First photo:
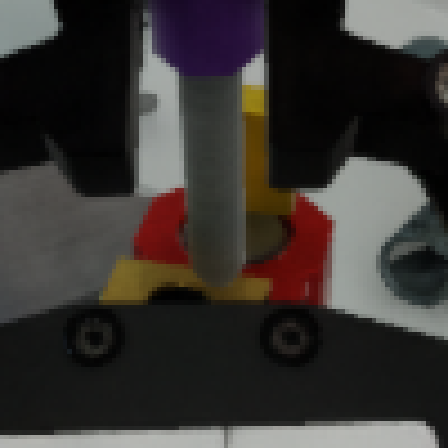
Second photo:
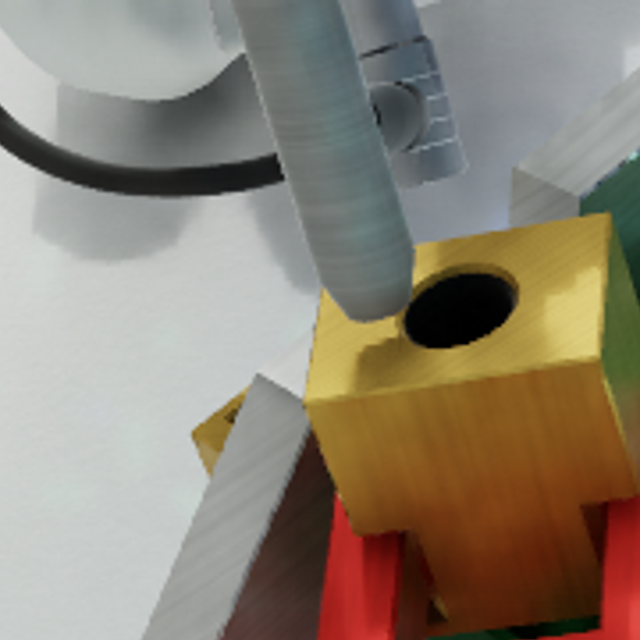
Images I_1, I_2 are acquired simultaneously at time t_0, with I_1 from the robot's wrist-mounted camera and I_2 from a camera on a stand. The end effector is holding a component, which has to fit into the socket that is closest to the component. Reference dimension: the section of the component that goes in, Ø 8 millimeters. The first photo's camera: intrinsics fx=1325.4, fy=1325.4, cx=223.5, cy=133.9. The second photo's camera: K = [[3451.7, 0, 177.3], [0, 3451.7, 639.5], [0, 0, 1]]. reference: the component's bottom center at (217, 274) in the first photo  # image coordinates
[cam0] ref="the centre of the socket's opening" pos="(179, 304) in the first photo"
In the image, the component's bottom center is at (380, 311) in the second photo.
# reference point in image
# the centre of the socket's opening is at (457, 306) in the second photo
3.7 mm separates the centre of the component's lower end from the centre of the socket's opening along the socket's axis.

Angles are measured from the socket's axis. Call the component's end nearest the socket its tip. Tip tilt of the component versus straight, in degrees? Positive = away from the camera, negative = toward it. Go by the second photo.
-20°
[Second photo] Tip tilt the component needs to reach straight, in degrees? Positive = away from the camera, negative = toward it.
+20°
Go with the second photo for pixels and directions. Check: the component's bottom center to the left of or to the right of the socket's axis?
Left
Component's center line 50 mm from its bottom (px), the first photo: (209, 48)
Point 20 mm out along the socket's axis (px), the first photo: (177, 192)
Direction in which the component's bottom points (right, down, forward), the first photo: [0.02, 0.62, 0.79]
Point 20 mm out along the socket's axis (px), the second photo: (388, 109)
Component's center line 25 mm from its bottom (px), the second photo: (287, 9)
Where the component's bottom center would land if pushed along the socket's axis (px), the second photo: (393, 346)
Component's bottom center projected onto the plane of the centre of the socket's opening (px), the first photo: (217, 294)
